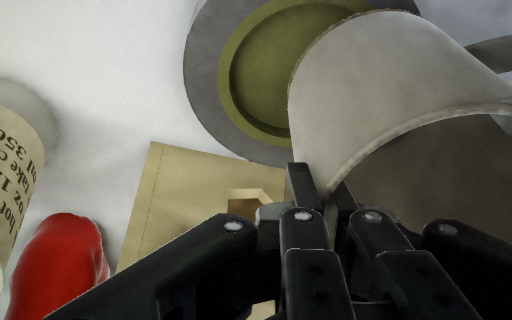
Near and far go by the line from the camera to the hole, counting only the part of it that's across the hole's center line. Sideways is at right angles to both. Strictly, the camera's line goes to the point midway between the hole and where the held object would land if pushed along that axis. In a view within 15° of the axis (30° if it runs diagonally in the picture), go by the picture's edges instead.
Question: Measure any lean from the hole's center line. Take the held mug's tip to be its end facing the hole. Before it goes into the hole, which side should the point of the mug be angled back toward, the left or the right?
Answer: It should be angled back toward the right.
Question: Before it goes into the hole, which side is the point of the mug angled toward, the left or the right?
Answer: It's angled toward the left.
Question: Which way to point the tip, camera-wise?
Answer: Toward the camera.
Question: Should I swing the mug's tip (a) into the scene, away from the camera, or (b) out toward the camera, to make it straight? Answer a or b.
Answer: b
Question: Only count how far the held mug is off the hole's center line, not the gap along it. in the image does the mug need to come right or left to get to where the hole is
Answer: left
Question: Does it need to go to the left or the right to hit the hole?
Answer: left
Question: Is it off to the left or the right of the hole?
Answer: right
